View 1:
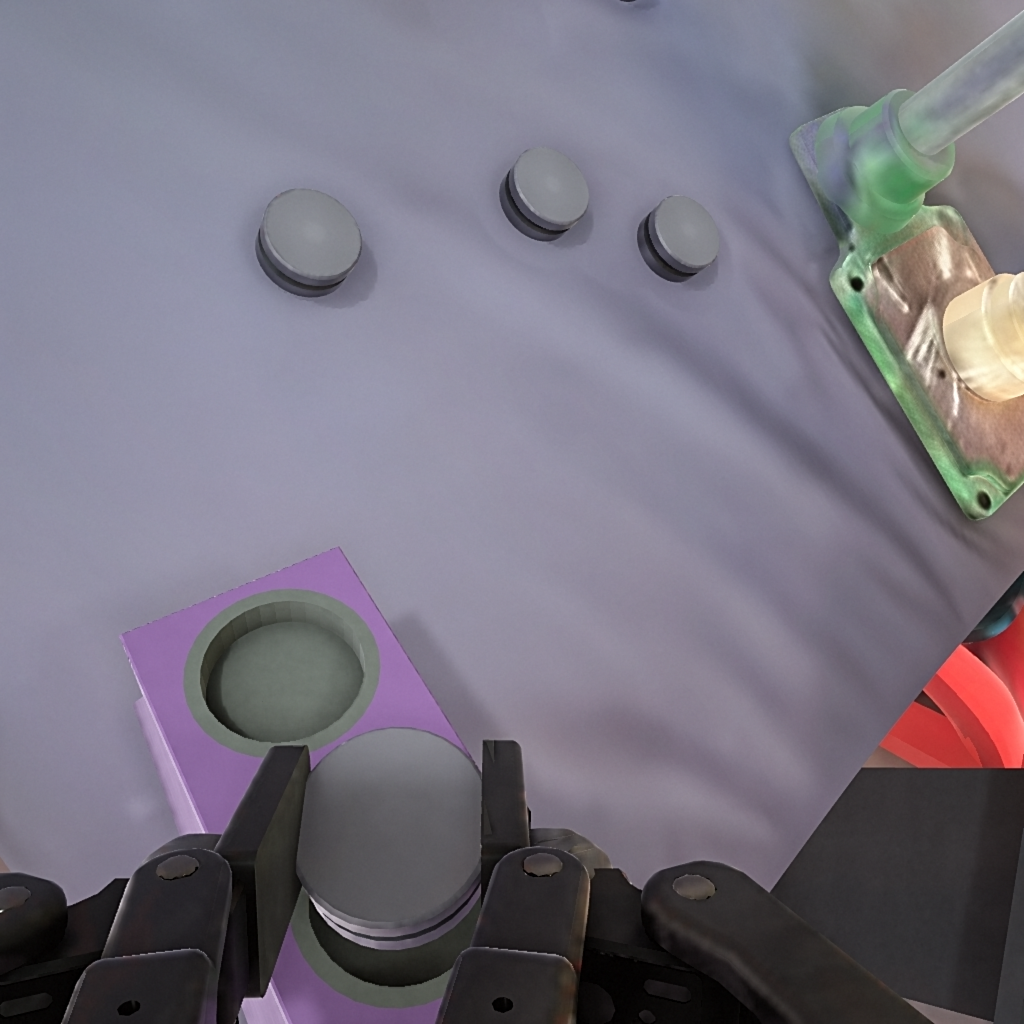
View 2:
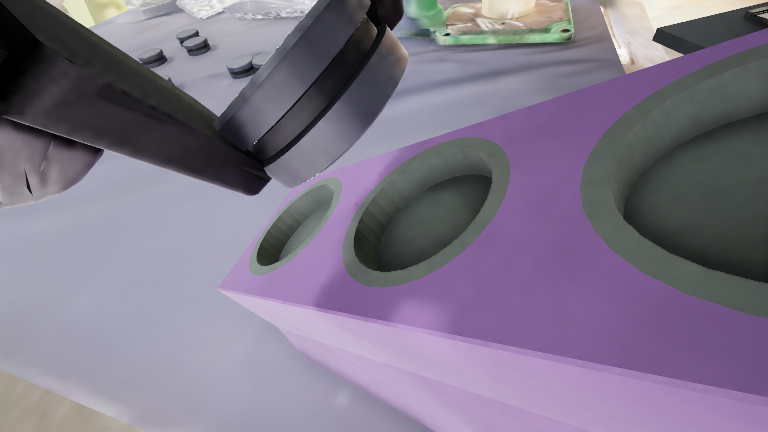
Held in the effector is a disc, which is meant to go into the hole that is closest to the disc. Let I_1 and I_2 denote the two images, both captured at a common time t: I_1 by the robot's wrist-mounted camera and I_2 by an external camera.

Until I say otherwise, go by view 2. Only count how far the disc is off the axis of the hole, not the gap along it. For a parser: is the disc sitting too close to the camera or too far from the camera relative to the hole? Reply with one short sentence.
It is too close to the camera.

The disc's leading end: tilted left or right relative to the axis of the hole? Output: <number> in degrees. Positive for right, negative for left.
6

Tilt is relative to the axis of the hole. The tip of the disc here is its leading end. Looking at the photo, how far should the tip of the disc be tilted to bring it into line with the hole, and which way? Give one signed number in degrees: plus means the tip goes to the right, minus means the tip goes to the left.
-6°
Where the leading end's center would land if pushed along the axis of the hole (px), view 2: (416, 209)
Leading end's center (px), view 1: (398, 851)
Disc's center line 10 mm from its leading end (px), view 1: (394, 831)
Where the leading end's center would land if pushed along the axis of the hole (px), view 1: (395, 895)
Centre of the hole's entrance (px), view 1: (400, 885)
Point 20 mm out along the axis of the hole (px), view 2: (362, 140)
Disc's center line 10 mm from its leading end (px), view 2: (301, 80)
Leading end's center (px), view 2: (342, 120)
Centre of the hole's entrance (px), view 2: (415, 203)
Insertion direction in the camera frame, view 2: [0.59, 0.64, 0.49]
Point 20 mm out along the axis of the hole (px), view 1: (403, 851)

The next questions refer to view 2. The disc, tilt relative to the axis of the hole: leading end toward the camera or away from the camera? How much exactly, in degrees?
1 degree away

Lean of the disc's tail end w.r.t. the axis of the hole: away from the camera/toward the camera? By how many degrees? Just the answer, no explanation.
1 degree toward
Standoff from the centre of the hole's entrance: 26.1 mm

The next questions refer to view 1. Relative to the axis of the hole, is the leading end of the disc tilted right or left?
Right

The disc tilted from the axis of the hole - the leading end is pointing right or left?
Right
